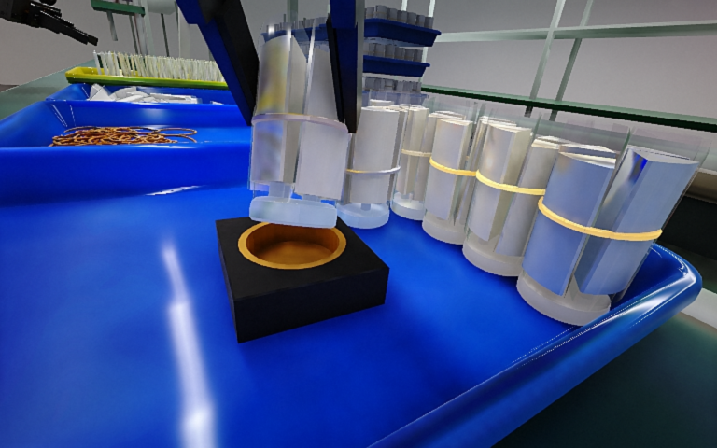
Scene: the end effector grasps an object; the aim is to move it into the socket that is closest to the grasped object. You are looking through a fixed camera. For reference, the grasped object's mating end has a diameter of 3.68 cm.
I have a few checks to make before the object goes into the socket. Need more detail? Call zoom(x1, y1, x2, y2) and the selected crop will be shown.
zoom(130, 0, 530, 400)
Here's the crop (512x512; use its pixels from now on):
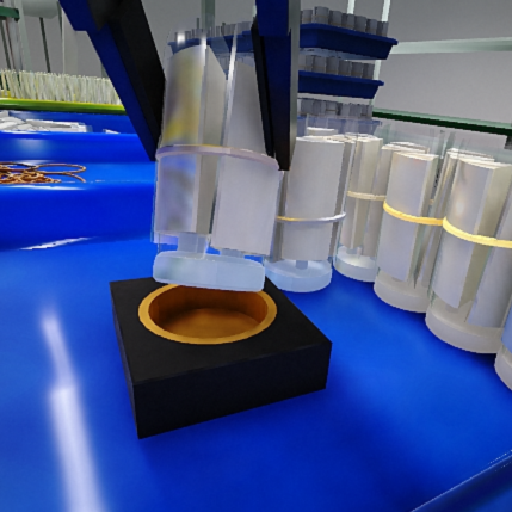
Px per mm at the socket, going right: 3.0
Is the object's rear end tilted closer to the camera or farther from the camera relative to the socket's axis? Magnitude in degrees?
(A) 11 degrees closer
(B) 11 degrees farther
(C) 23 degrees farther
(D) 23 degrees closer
C
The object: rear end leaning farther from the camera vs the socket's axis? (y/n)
Yes
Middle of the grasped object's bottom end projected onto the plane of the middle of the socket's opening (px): [209, 306]
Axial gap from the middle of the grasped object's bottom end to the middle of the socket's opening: 7.7 mm
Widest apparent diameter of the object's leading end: 111 px
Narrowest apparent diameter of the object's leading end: 5 px
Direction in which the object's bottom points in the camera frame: [-0.11, 0.99, 0.02]
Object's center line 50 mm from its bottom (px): [224, 137]
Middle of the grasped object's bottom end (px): [209, 286]
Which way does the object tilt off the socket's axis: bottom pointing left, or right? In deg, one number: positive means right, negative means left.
-6
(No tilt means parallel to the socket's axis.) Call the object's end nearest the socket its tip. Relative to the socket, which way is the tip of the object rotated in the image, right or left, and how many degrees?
Left, 6 degrees
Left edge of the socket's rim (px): [148, 307]
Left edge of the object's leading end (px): [152, 280]
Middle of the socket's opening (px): [209, 306]
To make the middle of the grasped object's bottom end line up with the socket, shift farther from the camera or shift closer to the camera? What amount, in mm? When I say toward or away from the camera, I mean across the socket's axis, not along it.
Closer, 0.4 mm
